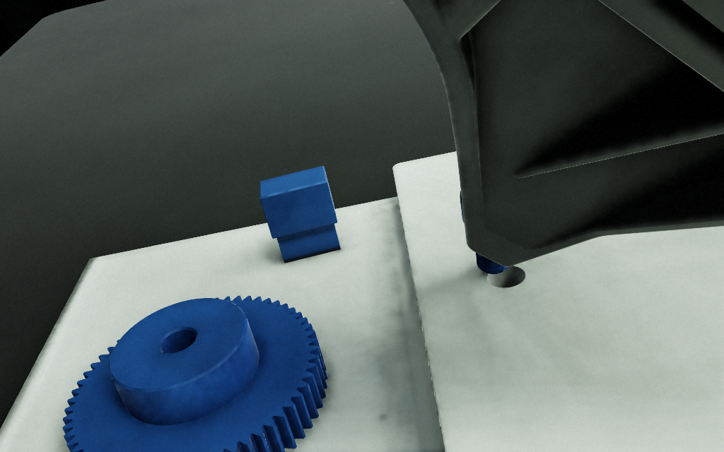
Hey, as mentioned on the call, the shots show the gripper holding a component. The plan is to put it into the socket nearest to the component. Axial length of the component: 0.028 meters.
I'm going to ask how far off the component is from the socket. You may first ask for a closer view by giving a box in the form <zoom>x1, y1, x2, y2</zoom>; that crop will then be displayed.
<zoom>430, 210, 550, 330</zoom>
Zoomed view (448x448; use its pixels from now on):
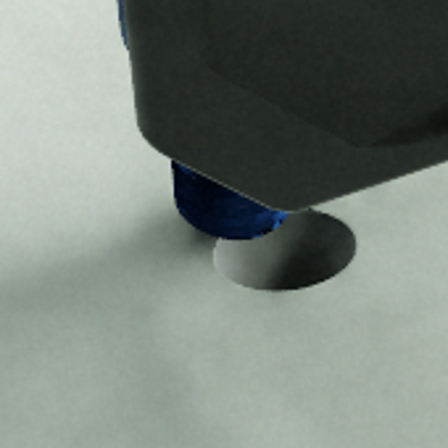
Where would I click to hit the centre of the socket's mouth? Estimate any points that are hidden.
[284, 247]
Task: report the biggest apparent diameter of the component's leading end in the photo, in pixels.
123
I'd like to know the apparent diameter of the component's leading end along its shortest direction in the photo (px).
103
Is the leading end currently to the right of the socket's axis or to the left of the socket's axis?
Left
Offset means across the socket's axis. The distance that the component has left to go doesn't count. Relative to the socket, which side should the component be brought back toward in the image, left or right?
Right
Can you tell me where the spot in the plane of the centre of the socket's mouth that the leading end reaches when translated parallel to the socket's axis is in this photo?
[239, 220]
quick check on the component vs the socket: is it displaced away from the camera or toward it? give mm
away from the camera, 3.7 mm
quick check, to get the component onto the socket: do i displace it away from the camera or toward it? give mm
toward the camera, 3.7 mm
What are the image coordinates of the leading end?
[235, 193]
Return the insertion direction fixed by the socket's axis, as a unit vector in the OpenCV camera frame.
[0.20, 0.85, 0.49]
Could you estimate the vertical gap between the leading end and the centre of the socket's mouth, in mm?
2.3
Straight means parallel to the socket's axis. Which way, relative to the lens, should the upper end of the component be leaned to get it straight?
Away from the lens
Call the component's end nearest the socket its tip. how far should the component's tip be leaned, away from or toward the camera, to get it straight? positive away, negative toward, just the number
-24°
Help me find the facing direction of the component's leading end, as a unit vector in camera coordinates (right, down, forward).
[0.18, 0.56, 0.81]
